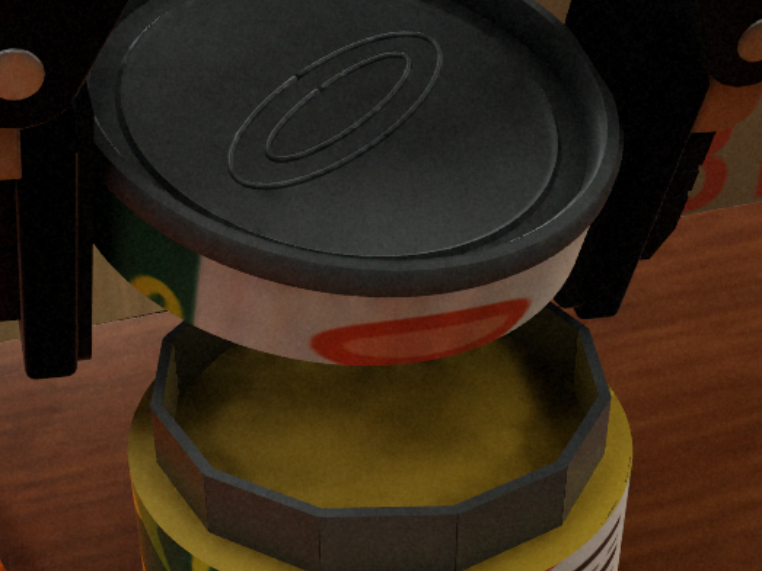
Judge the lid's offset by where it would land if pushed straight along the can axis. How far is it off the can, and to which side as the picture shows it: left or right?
5.5 mm to the left
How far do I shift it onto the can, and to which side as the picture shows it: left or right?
5.5 mm to the right
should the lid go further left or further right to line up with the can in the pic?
further right
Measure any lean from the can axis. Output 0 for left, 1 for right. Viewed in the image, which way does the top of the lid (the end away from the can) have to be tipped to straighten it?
0
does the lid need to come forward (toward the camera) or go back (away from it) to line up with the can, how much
forward, 11.4 mm
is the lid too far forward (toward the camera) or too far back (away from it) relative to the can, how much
too far back, 11.4 mm
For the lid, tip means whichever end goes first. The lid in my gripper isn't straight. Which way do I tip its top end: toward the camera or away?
Away from the camera.
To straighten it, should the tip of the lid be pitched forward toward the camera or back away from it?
The tip should be pitched forward toward the camera.
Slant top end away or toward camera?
away
